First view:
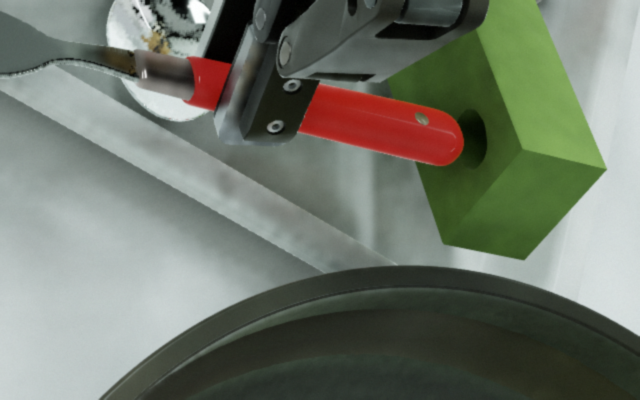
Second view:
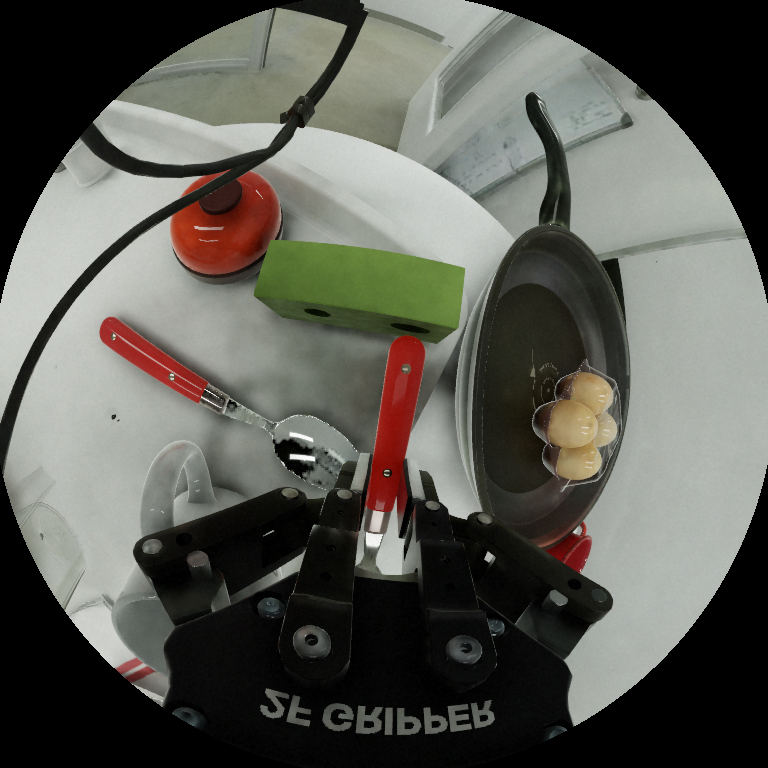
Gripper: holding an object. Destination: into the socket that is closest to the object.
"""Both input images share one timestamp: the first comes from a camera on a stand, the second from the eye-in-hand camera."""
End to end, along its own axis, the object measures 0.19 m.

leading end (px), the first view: [458, 142]
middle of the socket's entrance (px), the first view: [470, 139]
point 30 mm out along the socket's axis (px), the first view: [382, 117]
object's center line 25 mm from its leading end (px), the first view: [385, 125]
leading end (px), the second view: [410, 336]
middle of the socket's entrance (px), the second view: [410, 328]
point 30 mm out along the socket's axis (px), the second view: [399, 390]
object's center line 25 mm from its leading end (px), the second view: [401, 387]
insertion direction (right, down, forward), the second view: [0.18, -0.98, 0.02]
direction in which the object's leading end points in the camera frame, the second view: [0.17, -0.98, 0.02]
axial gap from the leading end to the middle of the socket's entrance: 3.3 mm
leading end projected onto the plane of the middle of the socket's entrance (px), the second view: [411, 329]
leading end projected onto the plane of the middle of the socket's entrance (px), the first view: [468, 144]
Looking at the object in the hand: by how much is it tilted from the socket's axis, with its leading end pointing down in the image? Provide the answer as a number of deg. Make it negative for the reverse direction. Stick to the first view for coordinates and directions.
0
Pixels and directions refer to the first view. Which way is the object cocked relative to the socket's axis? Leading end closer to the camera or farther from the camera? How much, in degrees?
0°
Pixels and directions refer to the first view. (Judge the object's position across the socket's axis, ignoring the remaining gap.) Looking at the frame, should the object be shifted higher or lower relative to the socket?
Higher
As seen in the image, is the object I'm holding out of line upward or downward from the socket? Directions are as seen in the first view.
downward
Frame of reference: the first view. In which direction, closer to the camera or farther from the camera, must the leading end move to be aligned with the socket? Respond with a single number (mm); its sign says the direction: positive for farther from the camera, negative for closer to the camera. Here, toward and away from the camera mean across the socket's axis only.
-0.6
